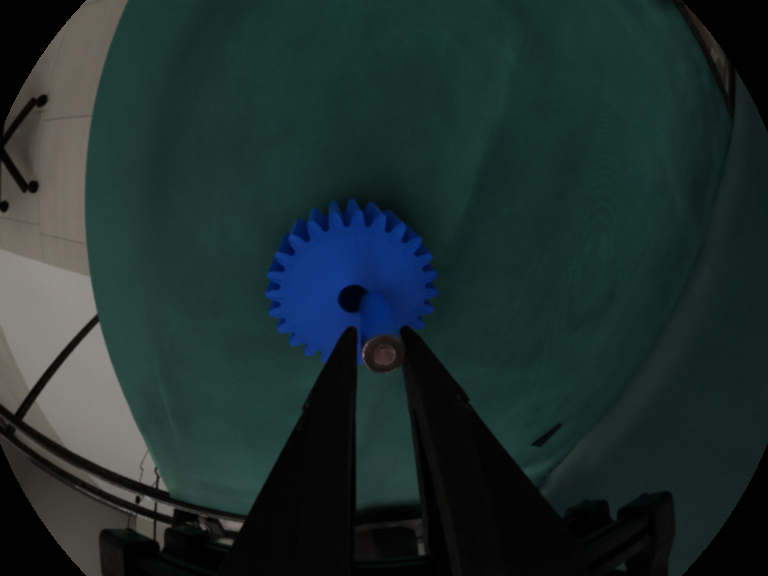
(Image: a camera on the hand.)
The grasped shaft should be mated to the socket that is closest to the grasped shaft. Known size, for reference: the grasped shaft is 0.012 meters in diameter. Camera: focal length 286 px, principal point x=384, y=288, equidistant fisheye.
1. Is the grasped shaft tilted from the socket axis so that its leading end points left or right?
right

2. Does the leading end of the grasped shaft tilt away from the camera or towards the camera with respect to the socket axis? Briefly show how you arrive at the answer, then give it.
If it were straight, the grasped shaft would be seen about 31° from end-on
It's seen about 16° from end-on
Its back end leans 31 - 16 = 15° towards the camera, so its leading end points away from the camera
=> away
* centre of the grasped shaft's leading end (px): x=373, y=304
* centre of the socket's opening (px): x=354, y=299
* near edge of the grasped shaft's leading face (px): x=370, y=291
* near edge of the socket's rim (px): x=350, y=286
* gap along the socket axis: 8.0 mm
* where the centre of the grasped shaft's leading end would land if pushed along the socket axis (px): x=370, y=296
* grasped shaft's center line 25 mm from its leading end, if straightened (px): x=384, y=339
